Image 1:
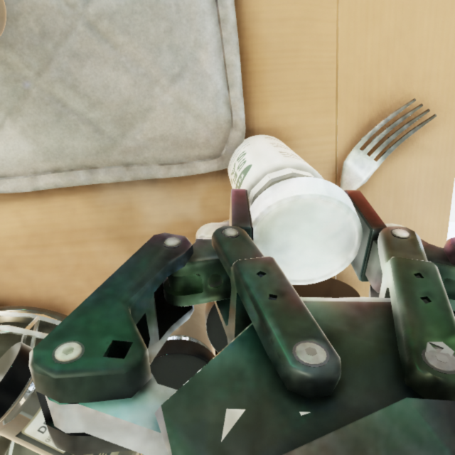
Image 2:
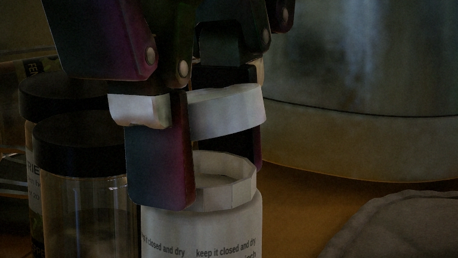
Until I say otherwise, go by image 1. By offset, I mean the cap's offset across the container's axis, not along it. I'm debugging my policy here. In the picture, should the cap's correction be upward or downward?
Downward

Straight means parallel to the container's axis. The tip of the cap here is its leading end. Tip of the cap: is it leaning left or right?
Right.

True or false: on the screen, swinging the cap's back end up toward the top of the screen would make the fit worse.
False

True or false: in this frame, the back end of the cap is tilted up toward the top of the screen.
False

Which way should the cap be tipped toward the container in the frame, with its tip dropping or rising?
dropping
